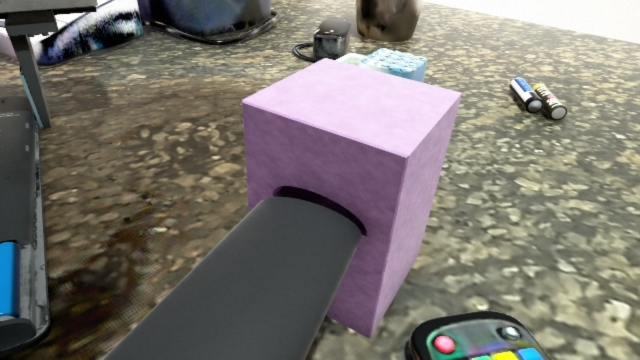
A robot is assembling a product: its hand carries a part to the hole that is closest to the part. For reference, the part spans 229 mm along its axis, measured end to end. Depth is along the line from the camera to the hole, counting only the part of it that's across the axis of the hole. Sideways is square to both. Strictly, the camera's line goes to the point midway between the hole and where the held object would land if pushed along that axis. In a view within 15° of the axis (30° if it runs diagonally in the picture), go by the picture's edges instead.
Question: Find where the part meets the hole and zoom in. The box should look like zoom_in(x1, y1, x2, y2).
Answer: zoom_in(70, 20, 410, 360)
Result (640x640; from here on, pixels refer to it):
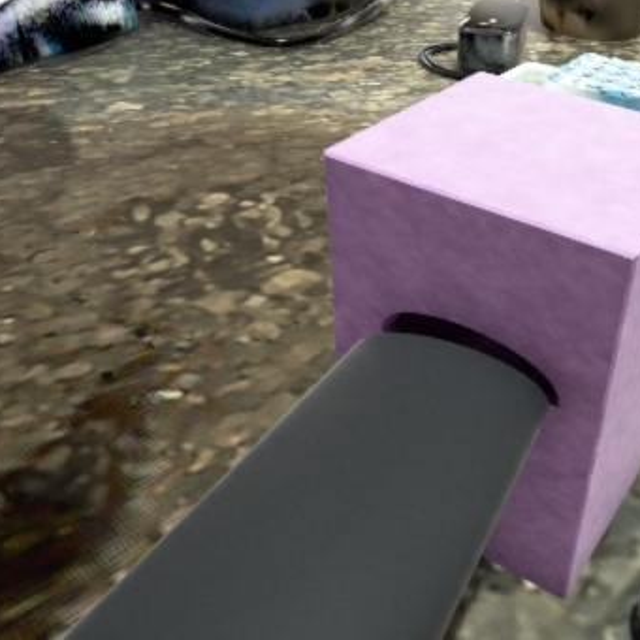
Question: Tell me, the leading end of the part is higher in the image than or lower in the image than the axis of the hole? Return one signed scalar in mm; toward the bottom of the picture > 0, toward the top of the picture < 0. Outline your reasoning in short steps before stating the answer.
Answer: Leading end at (450, 361), hole at (466, 348)
Gap along the axis ≈ 5.6 mm
Pushed straight in, it lands at (466, 345)
Its miss has a component of 1.4 px toward the top of the picture
Scale that way ≈ 5.35 px/mm
Offset = 1.4 / 5.35 = 0.3 mm
=> -0.3
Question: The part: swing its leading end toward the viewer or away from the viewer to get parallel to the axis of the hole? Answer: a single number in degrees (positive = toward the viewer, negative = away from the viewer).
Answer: 12
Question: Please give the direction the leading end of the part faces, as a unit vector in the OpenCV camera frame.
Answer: [0.34, -0.41, 0.85]
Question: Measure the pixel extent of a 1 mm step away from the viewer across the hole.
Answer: 3.7
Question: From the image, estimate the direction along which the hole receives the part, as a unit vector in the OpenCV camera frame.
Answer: [0.52, -0.47, 0.72]
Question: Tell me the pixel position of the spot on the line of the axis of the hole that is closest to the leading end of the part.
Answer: (450, 363)
